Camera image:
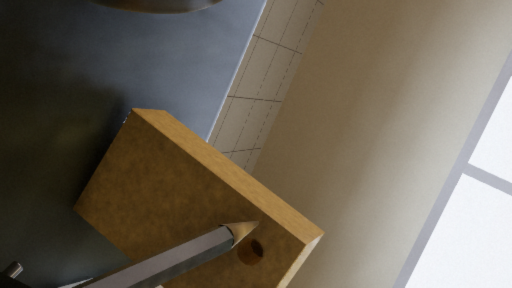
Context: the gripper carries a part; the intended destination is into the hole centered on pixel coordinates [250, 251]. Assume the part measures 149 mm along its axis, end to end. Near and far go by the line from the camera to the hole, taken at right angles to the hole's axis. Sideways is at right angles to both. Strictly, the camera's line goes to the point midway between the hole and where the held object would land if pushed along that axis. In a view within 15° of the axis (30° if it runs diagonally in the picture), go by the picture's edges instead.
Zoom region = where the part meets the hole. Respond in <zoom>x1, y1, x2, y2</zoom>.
<zoom>200, 130, 340, 270</zoom>
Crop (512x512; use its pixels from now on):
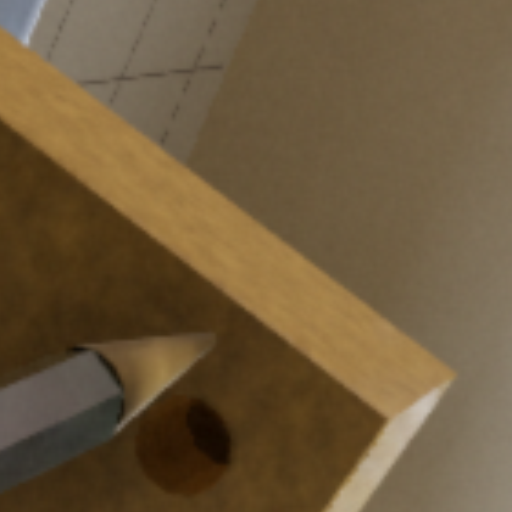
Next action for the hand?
Tilt the part's rear end 15.6° to the near side, pivoting on its leading end. Move the part 6.3 mm toward the bottom of the picture and 8.9 mm to the far side. Then slide it straight in.
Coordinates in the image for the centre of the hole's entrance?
[183, 446]
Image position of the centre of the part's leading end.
[211, 338]
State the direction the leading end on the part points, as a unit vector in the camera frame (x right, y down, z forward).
[0.54, -0.14, 0.83]
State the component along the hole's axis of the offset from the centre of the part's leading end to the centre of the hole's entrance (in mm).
7.4 mm
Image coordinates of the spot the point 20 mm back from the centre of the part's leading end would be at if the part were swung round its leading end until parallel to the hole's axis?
[111, 381]
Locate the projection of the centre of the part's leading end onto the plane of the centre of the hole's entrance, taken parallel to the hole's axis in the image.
[243, 324]
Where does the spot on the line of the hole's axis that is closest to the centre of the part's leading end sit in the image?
[149, 464]
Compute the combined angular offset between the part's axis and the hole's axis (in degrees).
15.6°
